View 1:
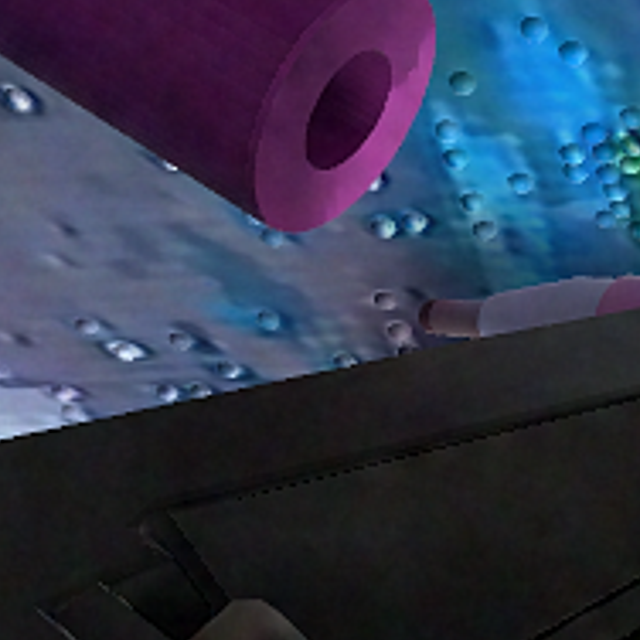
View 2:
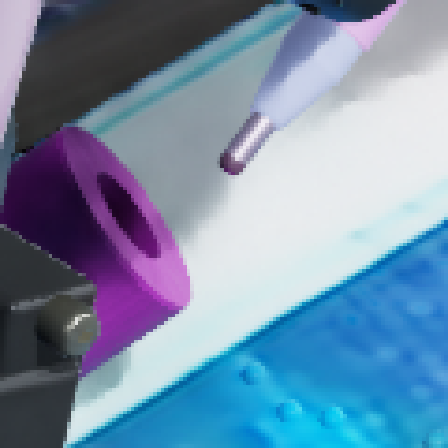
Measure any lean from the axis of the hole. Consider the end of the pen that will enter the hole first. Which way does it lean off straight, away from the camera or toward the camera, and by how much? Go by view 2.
Toward the camera, 24.1°
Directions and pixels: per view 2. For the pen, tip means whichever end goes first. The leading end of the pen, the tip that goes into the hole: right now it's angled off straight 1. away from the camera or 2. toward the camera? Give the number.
2
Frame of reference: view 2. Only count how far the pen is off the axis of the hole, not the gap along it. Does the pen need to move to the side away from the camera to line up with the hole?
Yes
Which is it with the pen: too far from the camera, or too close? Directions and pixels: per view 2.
Too close to the camera, 9.5 mm.
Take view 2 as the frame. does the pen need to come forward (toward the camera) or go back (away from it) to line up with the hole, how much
back, 9.5 mm
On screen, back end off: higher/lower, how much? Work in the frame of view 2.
Higher, 18.3°
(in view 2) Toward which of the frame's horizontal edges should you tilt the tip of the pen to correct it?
Toward the top edge
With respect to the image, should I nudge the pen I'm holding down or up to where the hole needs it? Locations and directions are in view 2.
up
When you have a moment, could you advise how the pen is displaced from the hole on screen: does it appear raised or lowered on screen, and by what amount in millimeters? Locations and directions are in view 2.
Lowered, 1.6 mm
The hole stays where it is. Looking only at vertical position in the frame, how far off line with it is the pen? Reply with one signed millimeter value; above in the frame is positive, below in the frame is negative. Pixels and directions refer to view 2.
-1.6 mm
